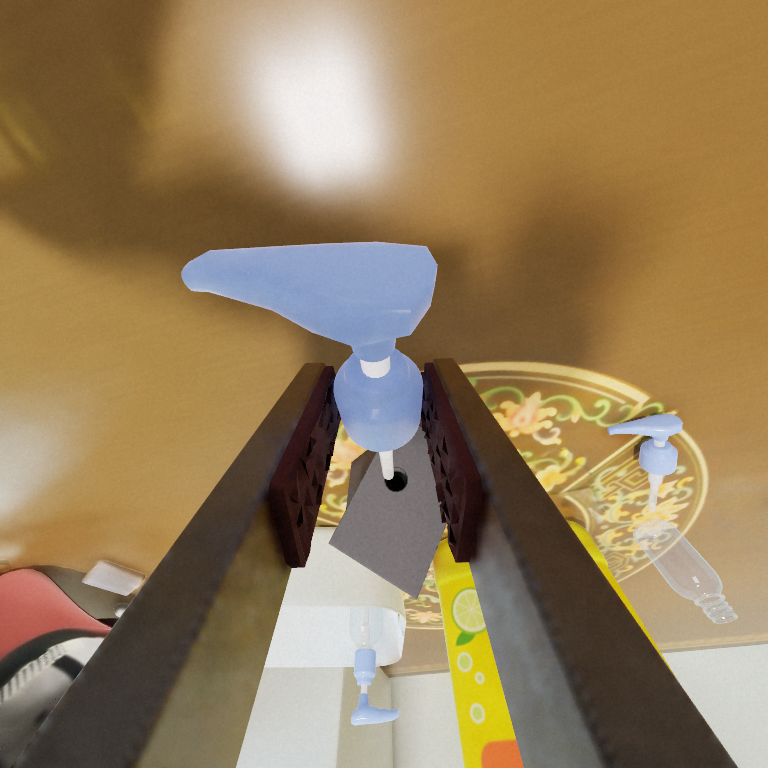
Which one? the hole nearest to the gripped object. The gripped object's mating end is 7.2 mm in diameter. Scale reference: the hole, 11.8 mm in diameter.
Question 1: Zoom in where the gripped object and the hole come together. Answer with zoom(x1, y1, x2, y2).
zoom(360, 420, 460, 520)
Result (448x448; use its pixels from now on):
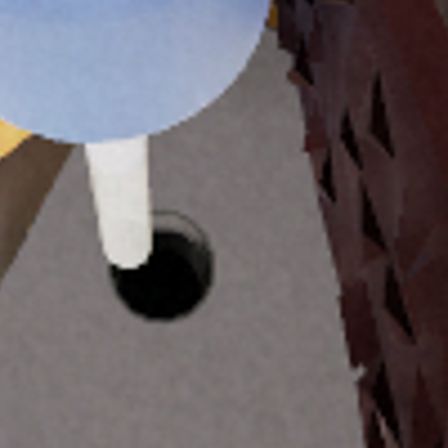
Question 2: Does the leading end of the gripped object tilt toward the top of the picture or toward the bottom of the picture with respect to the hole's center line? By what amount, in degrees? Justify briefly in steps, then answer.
Leading end at (127, 243)
50 mm back along its center line: (103, 27)
If it were straight, that would be at (112, 148)
The difference has a component of 122.5 px toward the top of the picture
At about 15.89 px/mm, that's 122.5 / 15.89 = 7.7 mm
Its back end leans asin(7.7 / 50) = 9° that way, so its leading end points toward the bottom of the picture
Answer: 9° down
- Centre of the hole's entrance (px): (161, 265)
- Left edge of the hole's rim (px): (110, 265)
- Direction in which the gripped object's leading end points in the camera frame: [0.04, 0.54, 0.84]
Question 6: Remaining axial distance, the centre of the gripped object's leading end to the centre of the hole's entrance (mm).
Can't tell exactly when looking along the axis: about 23 to 39 mm. A side view would help.
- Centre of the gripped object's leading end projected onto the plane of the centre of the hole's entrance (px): (131, 270)
